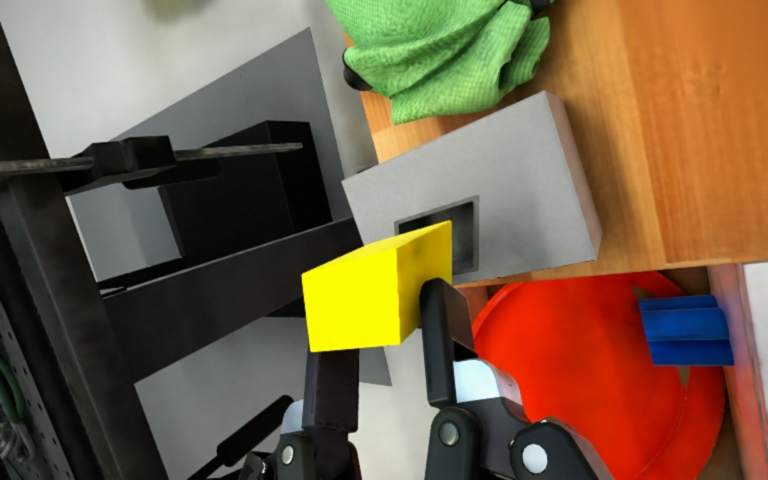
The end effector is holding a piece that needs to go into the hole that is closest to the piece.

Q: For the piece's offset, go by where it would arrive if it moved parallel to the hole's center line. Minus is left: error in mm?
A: 3.6 mm
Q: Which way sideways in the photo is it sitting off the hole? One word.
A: right
